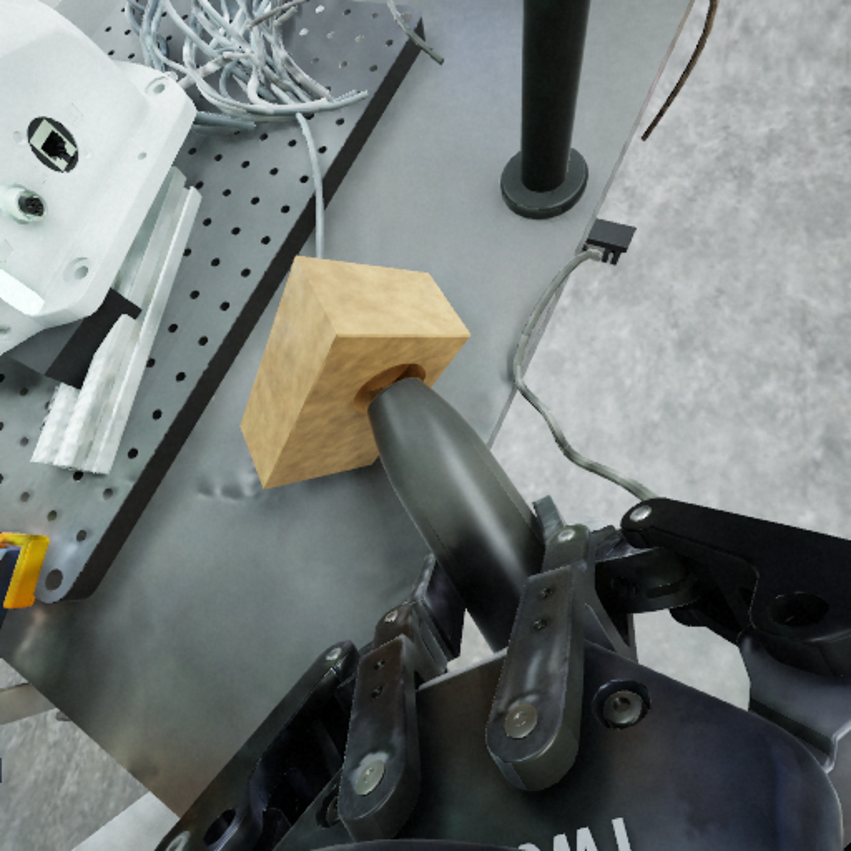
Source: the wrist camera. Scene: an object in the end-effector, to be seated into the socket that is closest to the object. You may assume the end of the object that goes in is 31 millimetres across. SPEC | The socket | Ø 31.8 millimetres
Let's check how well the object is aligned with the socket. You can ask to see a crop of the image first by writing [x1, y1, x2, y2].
[210, 240, 630, 660]
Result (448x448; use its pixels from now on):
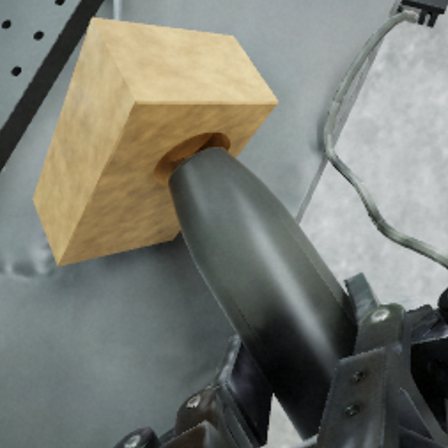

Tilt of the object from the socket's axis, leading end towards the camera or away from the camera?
towards

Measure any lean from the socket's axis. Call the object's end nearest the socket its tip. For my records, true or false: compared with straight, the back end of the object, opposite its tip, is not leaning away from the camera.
False

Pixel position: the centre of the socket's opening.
x=192, y=160

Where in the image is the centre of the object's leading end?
x=194, y=165

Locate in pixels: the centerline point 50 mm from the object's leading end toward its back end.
x=269, y=279

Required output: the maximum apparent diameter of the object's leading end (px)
67 px

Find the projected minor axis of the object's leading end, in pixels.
21 px

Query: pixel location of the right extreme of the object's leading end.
x=223, y=147

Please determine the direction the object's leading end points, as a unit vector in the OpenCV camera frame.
[-0.54, -0.82, 0.21]

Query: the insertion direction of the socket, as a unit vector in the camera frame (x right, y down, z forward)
[-0.46, -0.81, 0.36]

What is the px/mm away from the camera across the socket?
1.2

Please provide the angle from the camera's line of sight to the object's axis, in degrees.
72°

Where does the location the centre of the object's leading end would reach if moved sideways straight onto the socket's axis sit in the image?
x=195, y=165

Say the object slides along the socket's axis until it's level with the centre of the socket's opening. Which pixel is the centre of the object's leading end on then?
x=192, y=160

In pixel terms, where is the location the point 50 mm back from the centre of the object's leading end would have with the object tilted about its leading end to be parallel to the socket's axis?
x=259, y=282
